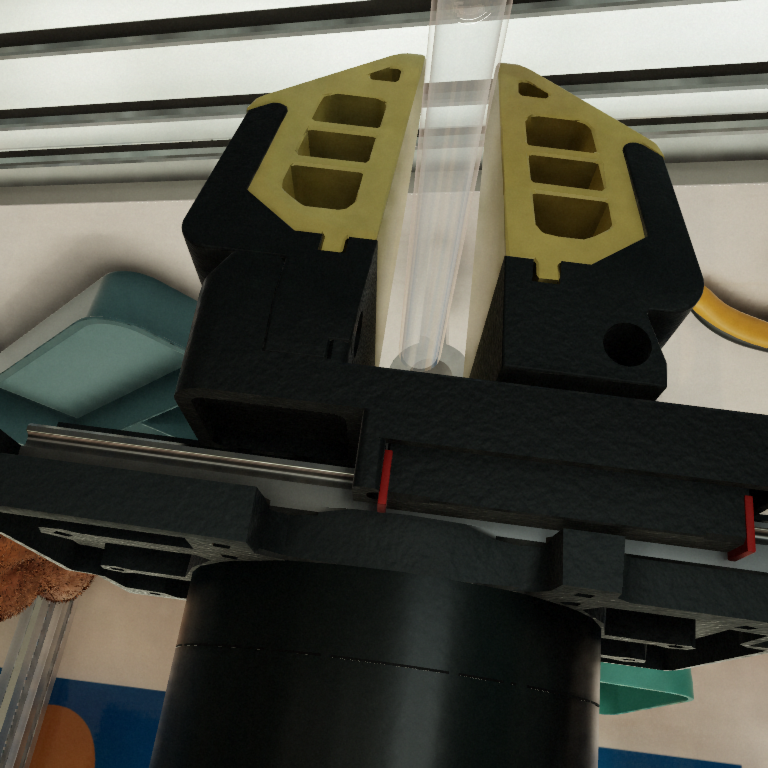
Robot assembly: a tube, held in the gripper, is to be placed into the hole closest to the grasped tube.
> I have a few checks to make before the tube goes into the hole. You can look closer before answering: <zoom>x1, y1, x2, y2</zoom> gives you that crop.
<zoom>340, 220, 560, 440</zoom>
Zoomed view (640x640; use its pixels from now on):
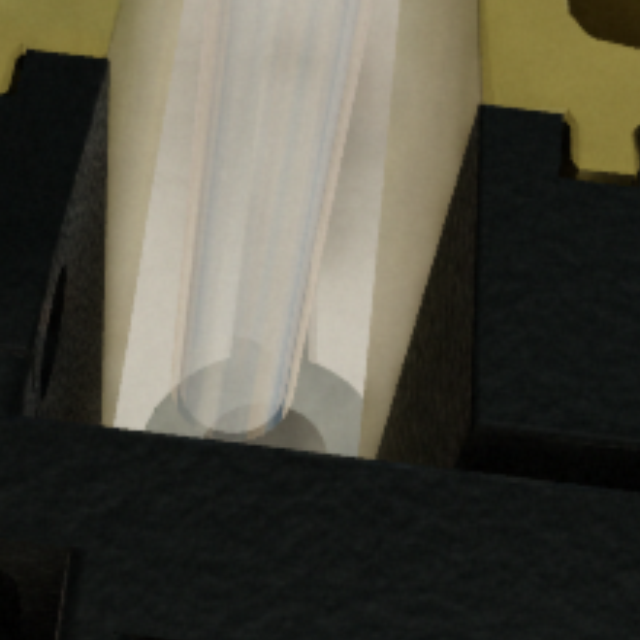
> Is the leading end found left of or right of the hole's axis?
Left
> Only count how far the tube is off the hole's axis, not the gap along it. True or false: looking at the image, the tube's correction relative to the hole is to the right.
True
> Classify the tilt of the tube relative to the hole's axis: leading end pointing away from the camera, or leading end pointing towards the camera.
Away
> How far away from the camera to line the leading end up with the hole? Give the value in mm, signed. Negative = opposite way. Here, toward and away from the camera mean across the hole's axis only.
3.7
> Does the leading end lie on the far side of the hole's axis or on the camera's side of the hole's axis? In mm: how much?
Camera's side, 3.7 mm
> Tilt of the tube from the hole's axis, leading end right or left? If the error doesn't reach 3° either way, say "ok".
Left
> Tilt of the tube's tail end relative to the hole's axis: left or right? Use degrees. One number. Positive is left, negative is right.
-5.1
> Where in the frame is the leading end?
(232, 384)
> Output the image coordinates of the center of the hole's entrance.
(262, 460)
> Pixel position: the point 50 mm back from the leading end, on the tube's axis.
(265, 160)
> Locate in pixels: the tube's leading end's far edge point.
(229, 328)
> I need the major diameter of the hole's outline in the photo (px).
131 px
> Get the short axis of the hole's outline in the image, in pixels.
116 px
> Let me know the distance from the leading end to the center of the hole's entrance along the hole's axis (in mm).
25.8 mm
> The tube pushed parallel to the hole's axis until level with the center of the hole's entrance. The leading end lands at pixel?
(239, 489)
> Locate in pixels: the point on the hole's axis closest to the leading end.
(257, 353)
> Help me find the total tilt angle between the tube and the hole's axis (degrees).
7.4°
